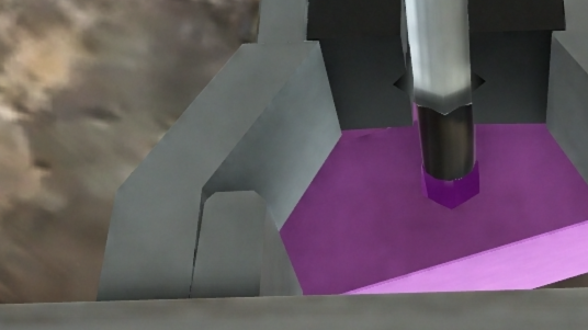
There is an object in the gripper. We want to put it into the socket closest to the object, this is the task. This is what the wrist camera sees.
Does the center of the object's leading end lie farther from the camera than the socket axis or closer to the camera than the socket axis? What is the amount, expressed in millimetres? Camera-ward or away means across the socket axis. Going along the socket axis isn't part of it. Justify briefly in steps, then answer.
Leading end at (449, 167), socket at (450, 177)
Gap along the axis ≈ 26.6 mm
Pushed straight in, it lands at (456, 225)
Its miss has a component of 48.1 px closer to the camera
Scale that way ≈ 6.3 px/mm
Offset = 48.1 / 6.3 = 7.6 mm
Final answer: closer, 7.6 mm

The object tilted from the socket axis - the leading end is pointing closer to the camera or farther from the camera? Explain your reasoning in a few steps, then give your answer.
Leading end at (449, 167)
20 mm back along its center line: (441, 44)
If it were straight, that would be at (442, 108)
The difference has a component of 71.7 px farther from the camera
At about 8.0 px/mm, that's 71.7 / 8.0 = 9.0 mm
Its rear end leans asin(9.0 / 20) = 27° that way, so its leading end points closer to the camera
Final answer: closer
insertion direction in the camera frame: [0.06, 0.41, 0.91]
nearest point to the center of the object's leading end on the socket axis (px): (442, 113)
